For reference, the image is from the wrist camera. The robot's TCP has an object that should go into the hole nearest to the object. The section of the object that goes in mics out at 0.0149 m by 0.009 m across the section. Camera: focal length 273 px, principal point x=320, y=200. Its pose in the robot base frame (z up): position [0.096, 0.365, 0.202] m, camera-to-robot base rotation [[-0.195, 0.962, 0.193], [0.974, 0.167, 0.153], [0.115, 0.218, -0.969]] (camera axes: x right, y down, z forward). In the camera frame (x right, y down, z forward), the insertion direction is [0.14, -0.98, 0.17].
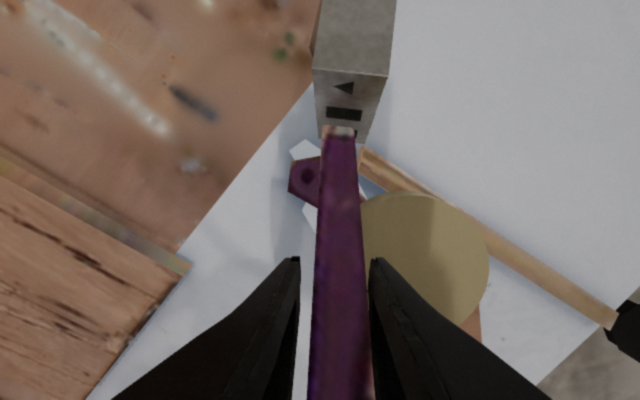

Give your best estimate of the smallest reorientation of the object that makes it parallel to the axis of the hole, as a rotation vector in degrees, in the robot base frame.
[2, 14, -4]

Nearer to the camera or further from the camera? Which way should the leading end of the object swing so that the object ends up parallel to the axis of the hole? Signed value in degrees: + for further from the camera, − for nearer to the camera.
-13

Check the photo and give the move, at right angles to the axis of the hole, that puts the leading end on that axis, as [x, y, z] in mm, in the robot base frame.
[-2.0, 0.6, 5.2]

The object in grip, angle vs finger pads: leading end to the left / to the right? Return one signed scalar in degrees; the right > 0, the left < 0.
-1

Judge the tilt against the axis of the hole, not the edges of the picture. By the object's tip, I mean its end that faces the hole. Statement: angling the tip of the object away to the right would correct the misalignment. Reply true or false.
true

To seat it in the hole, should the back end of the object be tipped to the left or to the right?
left

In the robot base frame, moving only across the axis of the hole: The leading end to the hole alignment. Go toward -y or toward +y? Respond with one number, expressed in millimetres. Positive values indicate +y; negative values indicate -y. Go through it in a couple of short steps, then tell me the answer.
Move to the right ≈ 1.7 mm, along [-0.07, 0.98, 0.18]
Move further from the camera ≈ -5.3 mm, along [0.35, 0.19, -0.92]
y: 1.7 × 0.98 + -5.3 × 0.19 = 0.7 mm
=> +0.7

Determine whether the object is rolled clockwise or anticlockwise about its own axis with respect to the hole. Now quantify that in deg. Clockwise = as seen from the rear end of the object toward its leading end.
3° clockwise

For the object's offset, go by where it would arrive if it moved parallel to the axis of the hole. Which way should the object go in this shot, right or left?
It should go right.

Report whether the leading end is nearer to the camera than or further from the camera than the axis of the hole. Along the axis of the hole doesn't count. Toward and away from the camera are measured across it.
Further

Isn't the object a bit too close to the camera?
No
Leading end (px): x=337, y=131
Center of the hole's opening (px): x=343, y=113
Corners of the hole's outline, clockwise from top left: x=325, y=106, x=363, y=110, x=360, y=121, x=325, y=117
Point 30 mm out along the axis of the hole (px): x=334, y=180
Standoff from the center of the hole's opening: 6.3 mm
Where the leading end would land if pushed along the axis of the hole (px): x=339, y=119
